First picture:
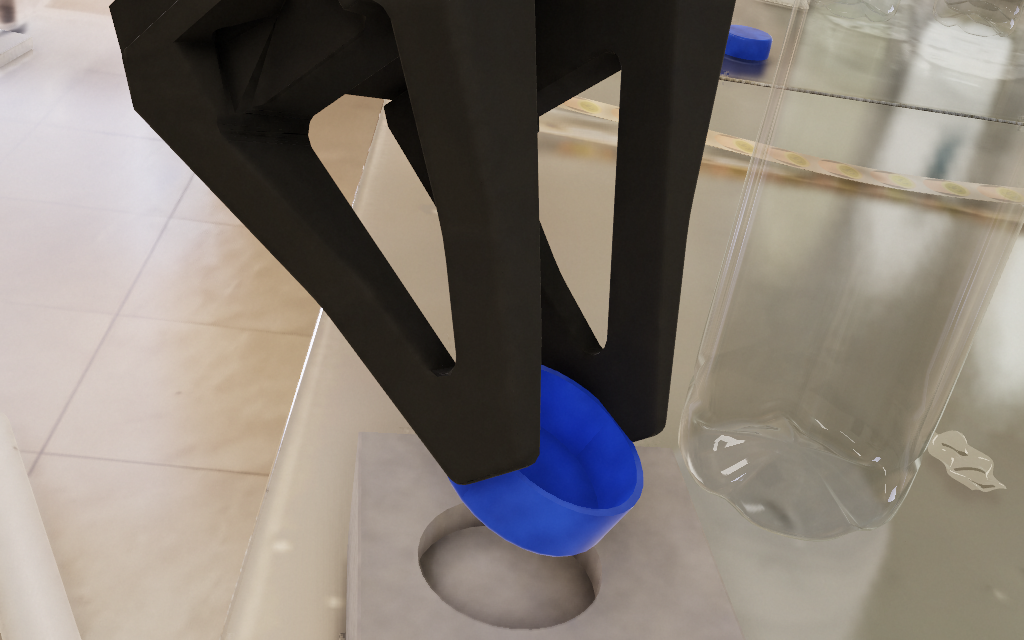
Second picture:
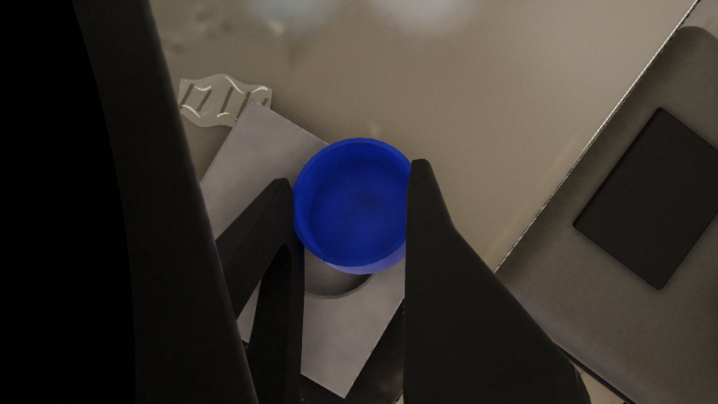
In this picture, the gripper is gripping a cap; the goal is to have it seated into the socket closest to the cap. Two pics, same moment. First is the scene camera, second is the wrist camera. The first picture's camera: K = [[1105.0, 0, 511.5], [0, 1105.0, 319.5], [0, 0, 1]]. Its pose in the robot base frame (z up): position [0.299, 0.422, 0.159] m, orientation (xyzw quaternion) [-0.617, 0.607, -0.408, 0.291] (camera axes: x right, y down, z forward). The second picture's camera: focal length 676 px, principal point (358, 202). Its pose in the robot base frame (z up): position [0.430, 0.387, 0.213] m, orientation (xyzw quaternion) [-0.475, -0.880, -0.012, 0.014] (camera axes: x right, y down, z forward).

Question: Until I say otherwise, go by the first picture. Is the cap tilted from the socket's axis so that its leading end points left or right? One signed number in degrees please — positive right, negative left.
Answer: -23.0
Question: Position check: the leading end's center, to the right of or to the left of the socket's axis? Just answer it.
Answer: left
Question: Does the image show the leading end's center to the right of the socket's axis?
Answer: no
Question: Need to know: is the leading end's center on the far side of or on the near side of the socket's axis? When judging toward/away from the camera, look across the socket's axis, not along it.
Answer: near side
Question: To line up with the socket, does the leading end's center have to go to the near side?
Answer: no
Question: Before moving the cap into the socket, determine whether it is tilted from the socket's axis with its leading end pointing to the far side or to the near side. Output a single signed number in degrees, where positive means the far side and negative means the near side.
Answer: 1.9
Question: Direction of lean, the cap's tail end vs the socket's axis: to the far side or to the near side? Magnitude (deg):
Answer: near side, 1.9°
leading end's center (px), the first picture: (520, 480)
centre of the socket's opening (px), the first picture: (510, 559)
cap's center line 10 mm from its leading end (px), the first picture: (556, 438)
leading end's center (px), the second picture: (365, 214)
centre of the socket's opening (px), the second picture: (327, 240)
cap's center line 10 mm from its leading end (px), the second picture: (355, 201)
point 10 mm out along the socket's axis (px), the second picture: (327, 243)
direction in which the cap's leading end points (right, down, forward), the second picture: [0.22, 0.29, 0.93]
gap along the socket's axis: 0.0264 m
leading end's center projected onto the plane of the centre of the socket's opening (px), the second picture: (360, 211)
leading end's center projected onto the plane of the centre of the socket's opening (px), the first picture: (495, 607)
